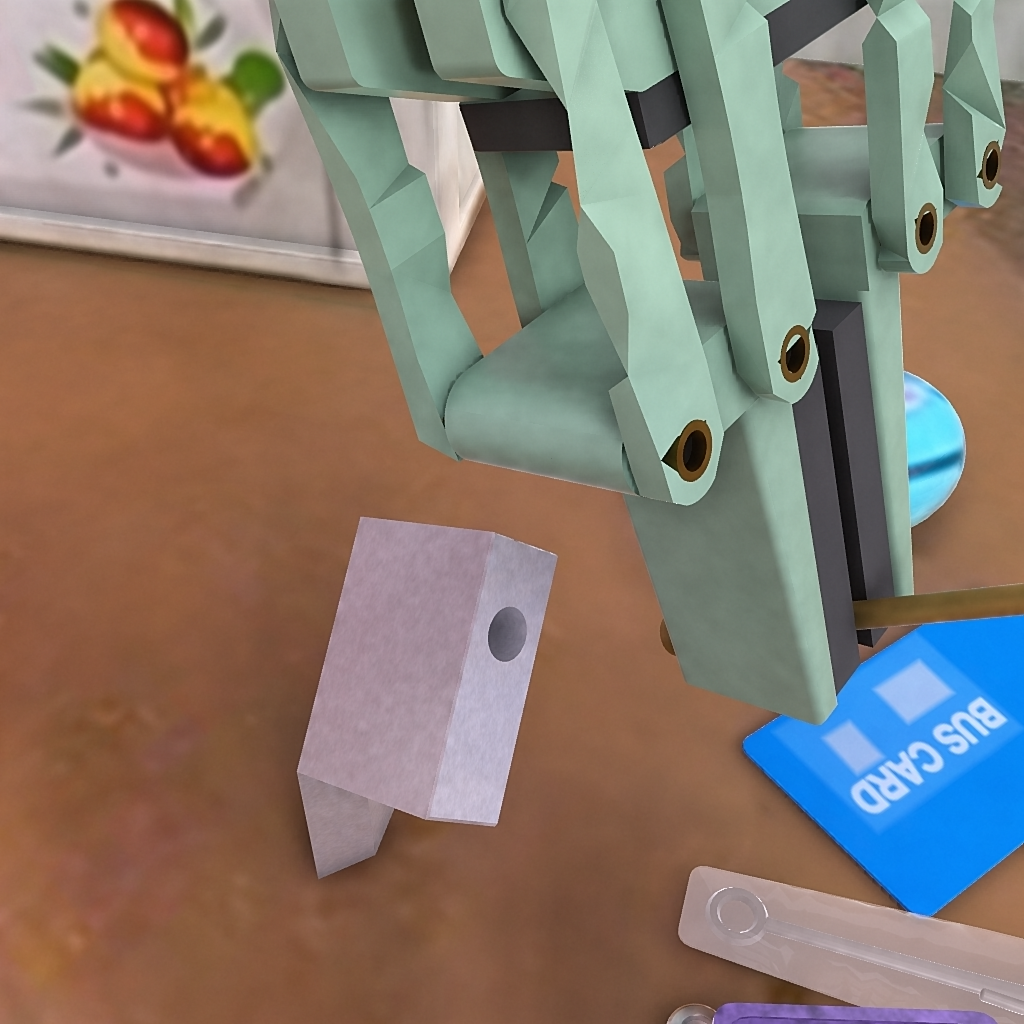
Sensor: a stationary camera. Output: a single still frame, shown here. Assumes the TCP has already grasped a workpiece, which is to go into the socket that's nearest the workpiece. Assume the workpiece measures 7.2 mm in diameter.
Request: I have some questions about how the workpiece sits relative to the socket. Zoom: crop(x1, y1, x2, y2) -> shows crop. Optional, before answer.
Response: crop(430, 450, 740, 760)
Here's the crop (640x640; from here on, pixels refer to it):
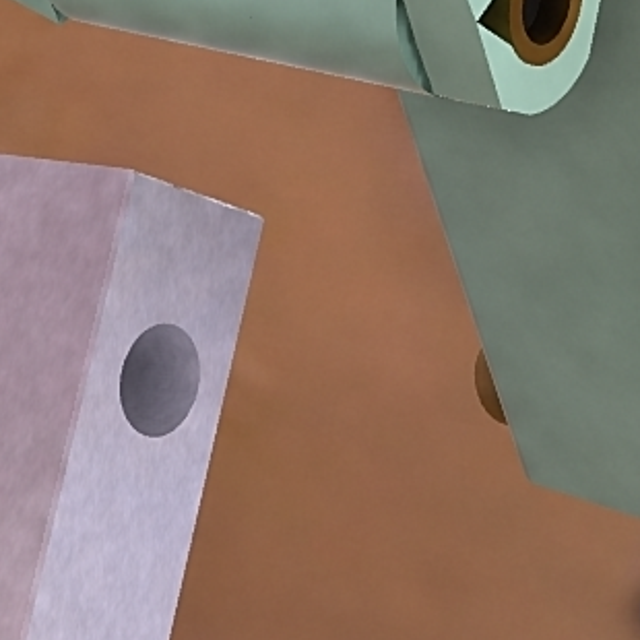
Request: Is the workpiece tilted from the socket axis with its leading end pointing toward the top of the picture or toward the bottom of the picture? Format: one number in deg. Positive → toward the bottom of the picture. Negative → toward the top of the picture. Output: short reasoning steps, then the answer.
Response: Leading end at (509, 378)
10 mm back along its center line: (603, 369)
If it were straight, that would be at (618, 397)
The difference has a component of 24.9 px toward the top of the picture
At about 13.58 px/mm, that's 24.9 / 13.58 = 1.8 mm
Its back end leans asin(1.8 / 10) = 10° that way, so its leading end points toward the bottom of the picture
So: 10
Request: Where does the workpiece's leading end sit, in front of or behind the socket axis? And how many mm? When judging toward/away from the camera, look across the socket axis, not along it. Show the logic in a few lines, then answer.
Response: Leading end at (509, 378), socket at (160, 380)
Gap along the axis ≈ 35.1 mm
Pushed straight in, it lands at (180, 321)
Its miss has a component of 9.0 px away from the viewer
Scale that way ≈ 7.94 px/mm
Offset = 9.0 / 7.94 = 1.1 mm
So: behind, 1.1 mm
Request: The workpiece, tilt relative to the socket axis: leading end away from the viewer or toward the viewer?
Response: away
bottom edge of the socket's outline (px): (149, 437)
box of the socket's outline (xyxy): [119, 323, 199, 437]
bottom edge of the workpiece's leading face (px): (507, 425)
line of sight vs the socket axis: 47°
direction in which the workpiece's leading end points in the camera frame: [-0.59, 0.15, 0.79]
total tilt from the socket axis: 16°
